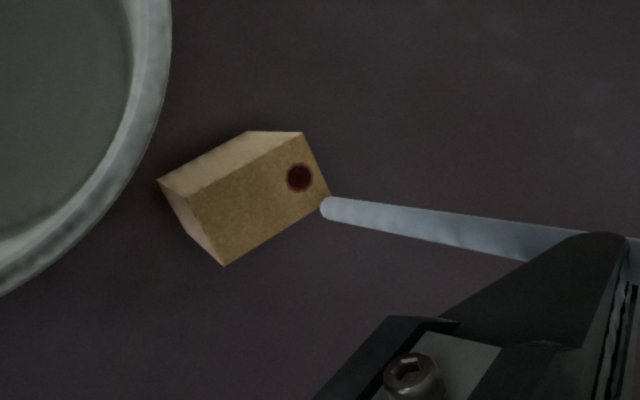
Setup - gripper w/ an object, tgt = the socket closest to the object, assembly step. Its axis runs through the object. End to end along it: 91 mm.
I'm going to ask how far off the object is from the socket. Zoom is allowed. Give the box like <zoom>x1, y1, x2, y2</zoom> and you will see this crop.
<zoom>260, 140, 400, 280</zoom>
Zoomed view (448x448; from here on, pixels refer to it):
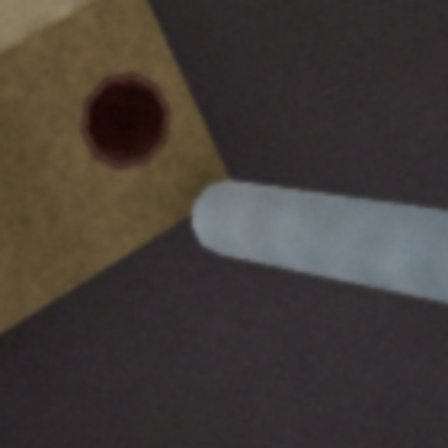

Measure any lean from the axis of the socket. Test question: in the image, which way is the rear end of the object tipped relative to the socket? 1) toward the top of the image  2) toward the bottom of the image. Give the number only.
1

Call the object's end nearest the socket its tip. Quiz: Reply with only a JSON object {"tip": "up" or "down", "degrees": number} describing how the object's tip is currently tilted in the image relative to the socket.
{"tip": "down", "degrees": 4}

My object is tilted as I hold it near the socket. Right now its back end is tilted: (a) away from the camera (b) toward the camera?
a

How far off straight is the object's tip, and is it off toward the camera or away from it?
4°, toward the camera

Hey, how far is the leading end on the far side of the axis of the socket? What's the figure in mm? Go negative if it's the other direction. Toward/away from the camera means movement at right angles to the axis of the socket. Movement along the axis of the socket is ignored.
+10.4

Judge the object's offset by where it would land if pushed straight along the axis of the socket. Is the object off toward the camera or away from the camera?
away from the camera
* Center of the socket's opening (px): (126, 121)
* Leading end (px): (219, 216)
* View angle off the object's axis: 32 degrees
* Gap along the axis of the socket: 0.9 mm
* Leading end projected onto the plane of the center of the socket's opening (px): (214, 215)
